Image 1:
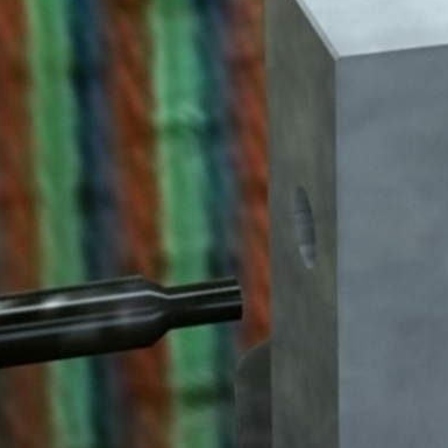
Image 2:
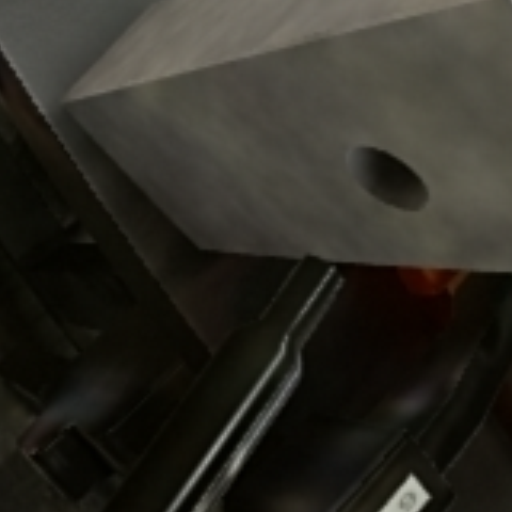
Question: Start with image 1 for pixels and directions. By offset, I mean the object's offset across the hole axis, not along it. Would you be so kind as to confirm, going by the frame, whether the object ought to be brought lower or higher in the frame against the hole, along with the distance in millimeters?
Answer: Higher, 8.5 mm
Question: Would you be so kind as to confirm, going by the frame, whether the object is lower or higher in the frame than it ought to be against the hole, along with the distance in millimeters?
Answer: Lower, 8.5 mm
